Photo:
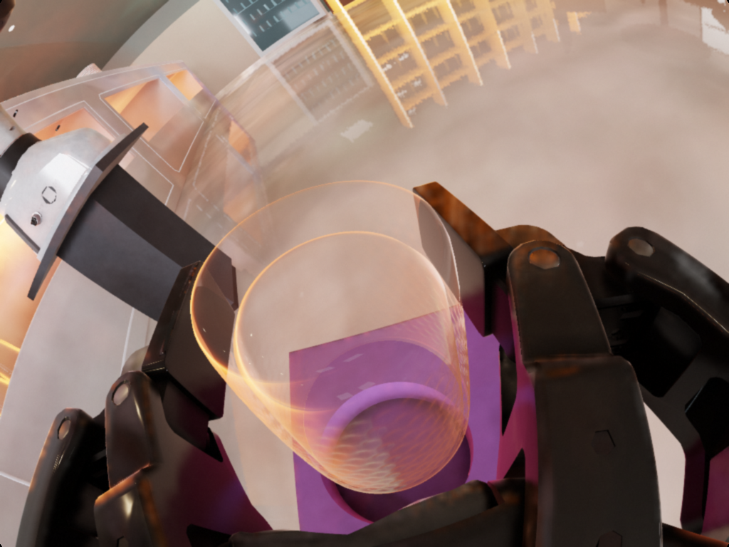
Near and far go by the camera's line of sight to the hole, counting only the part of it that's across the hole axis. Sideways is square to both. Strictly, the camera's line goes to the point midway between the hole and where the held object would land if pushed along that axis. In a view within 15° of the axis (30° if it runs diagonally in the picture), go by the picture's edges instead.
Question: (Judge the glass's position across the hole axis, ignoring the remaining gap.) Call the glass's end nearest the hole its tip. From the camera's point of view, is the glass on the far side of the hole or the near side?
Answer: The far side
